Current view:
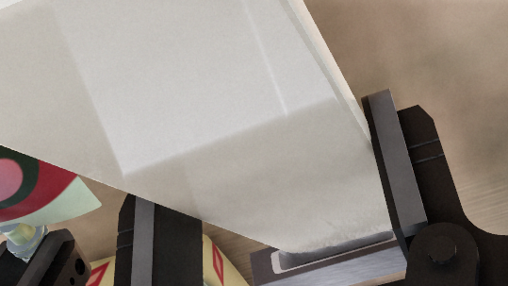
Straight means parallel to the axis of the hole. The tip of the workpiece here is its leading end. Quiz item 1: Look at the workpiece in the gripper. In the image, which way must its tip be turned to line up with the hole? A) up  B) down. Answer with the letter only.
B

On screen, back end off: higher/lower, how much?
Lower, 8°

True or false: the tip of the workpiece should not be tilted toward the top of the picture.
True

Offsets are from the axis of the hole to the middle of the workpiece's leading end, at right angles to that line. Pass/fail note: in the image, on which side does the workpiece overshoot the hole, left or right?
Right

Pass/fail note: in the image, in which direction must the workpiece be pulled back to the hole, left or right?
Left

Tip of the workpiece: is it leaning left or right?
Left.

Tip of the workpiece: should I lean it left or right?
Right.
